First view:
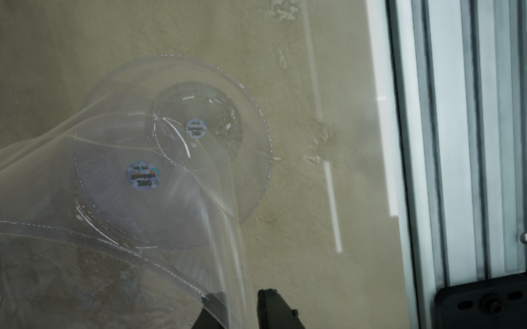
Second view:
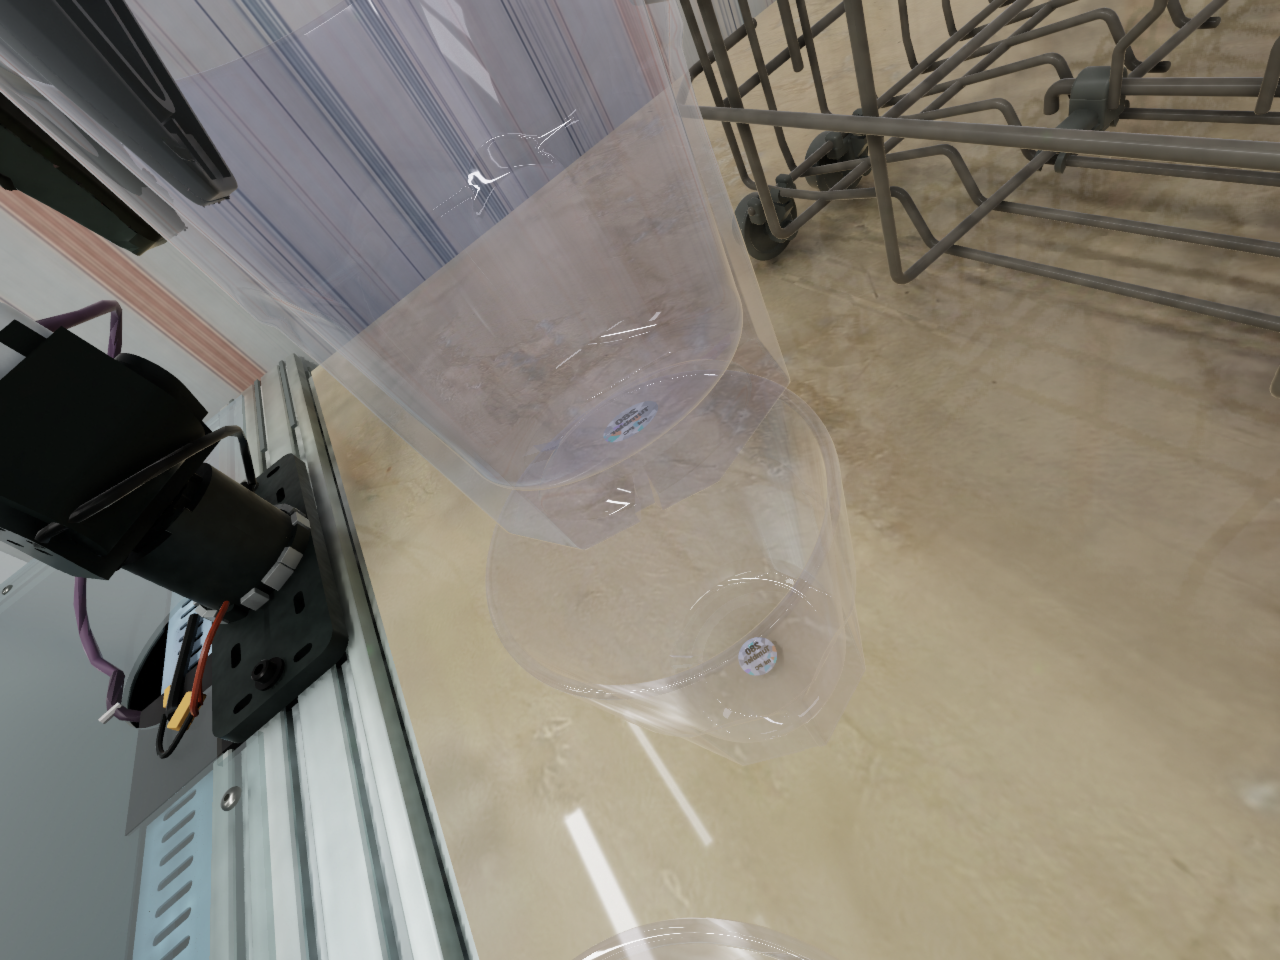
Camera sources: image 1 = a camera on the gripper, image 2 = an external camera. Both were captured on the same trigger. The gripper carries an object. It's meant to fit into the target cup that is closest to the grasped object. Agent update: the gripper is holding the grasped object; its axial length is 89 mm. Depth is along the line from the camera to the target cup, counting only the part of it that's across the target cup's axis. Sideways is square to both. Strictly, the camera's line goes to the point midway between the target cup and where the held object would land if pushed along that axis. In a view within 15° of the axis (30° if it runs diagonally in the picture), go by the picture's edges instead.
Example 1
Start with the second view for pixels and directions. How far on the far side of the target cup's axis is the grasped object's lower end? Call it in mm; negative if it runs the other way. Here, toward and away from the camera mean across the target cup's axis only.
+1.7

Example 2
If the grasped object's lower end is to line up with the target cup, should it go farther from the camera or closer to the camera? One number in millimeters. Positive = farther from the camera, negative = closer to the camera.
-1.7

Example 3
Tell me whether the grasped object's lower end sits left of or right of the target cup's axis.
Right

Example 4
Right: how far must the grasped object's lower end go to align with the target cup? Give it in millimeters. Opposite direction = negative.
-7.9

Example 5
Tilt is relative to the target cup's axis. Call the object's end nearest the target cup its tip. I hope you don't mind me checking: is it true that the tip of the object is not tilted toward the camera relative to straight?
No

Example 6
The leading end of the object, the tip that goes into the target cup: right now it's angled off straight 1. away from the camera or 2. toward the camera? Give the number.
2
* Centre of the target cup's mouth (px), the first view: (172, 157)
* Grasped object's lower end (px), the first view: (144, 171)
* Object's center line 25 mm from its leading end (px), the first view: (128, 209)
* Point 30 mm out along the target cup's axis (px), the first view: (158, 175)
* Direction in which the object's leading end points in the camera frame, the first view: [-0.04, -0.46, 0.89]
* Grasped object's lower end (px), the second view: (638, 433)
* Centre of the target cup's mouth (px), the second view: (643, 505)
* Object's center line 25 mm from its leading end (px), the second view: (568, 328)
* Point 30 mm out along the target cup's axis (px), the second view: (573, 414)
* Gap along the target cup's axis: 16.0 mm
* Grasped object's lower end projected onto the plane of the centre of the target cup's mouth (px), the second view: (669, 479)
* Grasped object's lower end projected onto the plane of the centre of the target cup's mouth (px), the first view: (153, 162)

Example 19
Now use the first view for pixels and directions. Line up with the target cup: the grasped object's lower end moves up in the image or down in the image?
Up

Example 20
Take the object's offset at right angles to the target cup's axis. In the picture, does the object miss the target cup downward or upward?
It misses downward in the picture.

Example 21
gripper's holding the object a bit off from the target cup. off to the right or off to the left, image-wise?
to the left

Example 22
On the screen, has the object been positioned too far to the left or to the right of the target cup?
It has been positioned too far to the left.
